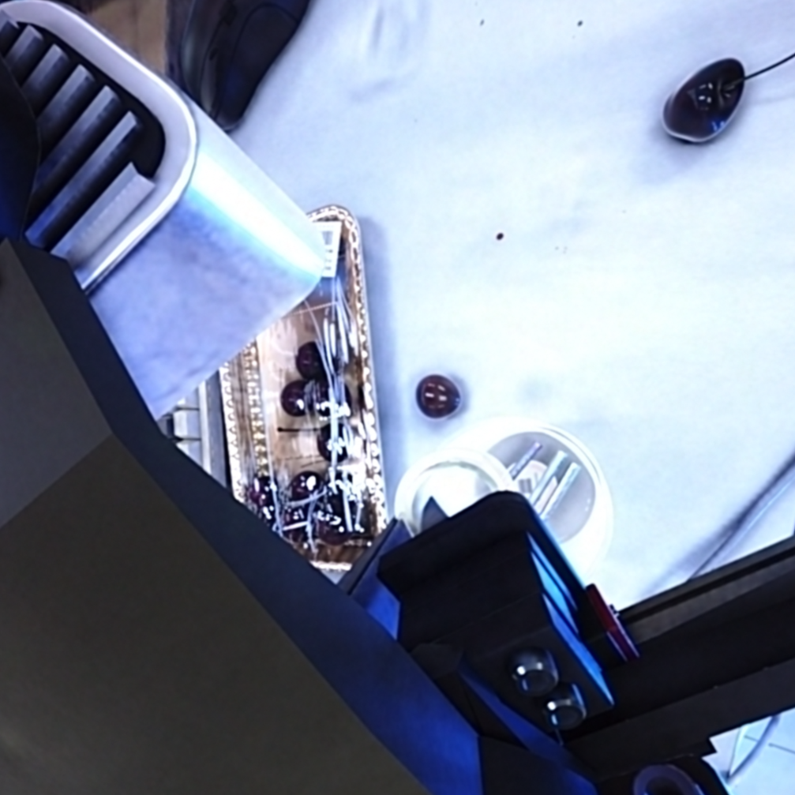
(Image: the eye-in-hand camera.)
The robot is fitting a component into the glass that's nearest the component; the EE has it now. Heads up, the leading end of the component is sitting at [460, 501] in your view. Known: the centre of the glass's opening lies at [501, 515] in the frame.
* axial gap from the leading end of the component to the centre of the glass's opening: 16 mm
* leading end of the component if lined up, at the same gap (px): [491, 523]
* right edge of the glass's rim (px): [603, 523]
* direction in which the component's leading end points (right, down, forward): [0.24, -0.12, 0.96]
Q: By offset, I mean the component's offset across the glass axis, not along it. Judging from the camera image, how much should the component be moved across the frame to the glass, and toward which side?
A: 12 mm toward the right
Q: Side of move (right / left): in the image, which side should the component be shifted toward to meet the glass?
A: Right
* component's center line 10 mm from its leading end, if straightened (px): [451, 505]
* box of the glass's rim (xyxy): [417, 423, 603, 604]
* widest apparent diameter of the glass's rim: 189 px
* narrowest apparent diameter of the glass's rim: 177 px
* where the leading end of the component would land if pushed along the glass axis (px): [472, 495]
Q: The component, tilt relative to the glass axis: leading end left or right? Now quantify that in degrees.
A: 11° left
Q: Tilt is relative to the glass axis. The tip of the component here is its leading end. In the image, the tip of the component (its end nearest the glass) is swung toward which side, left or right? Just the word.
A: left
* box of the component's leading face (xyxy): [407, 446, 517, 555]
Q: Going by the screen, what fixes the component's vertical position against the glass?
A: Bring it lower
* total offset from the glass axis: 14 mm
